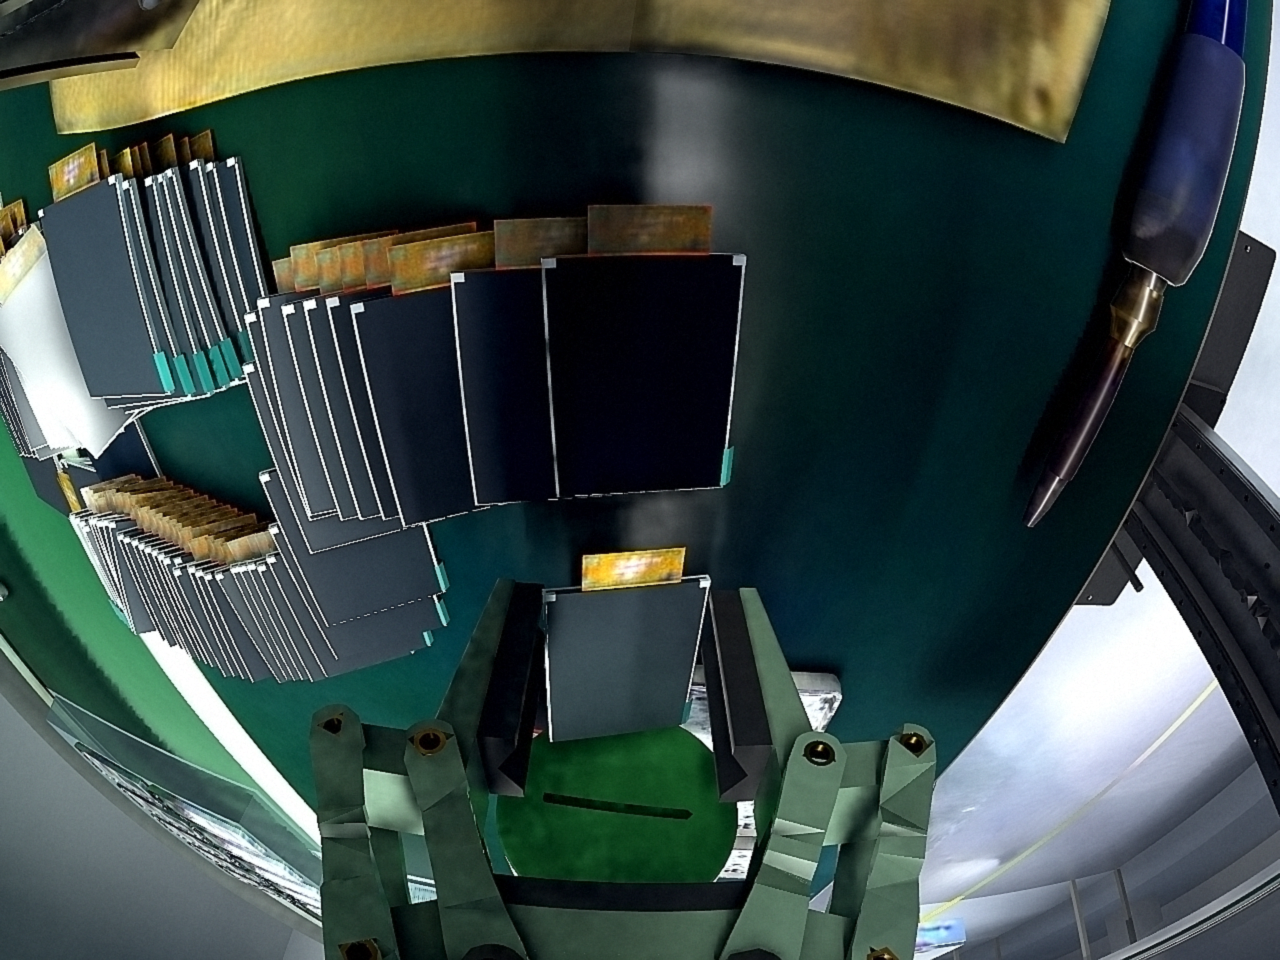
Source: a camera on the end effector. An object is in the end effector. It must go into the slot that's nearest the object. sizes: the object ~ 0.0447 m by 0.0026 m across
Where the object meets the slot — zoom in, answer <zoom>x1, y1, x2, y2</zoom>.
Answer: <zoom>400, 480, 880, 960</zoom>
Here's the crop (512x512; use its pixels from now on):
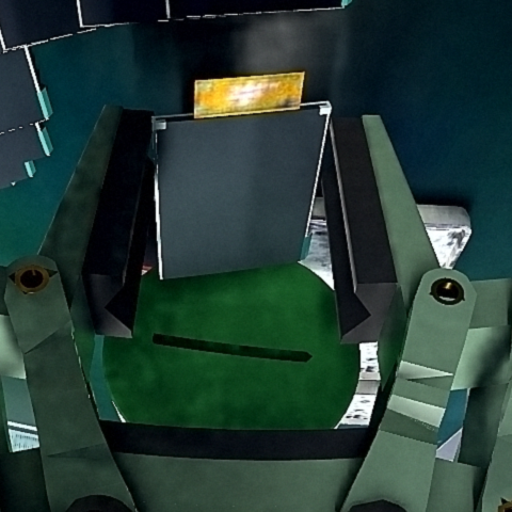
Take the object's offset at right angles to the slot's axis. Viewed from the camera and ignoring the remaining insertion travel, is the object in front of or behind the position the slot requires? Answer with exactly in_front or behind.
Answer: behind
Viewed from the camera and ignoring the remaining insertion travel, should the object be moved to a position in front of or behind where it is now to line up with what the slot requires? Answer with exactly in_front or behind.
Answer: in_front
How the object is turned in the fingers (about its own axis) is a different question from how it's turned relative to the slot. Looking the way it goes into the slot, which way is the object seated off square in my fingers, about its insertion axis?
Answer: Counterclockwise
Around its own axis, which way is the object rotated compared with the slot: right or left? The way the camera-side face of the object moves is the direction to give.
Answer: Right
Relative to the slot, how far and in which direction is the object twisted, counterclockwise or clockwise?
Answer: It's twisted 19° counterclockwise.
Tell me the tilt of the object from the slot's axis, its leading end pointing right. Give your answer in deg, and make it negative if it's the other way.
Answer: 0
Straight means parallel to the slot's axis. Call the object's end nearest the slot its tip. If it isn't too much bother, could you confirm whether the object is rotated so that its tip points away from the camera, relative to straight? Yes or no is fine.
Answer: No
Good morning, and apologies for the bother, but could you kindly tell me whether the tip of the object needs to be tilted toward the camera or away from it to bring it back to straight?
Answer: Away
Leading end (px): (235, 269)
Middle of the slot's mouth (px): (232, 349)
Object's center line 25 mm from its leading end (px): (238, 214)
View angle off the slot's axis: 23°
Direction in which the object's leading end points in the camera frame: [-0.06, 0.87, 0.48]
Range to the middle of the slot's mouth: 18.8 cm
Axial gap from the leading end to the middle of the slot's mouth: 6.3 mm
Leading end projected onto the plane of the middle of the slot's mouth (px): (234, 279)
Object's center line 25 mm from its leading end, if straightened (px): (237, 222)
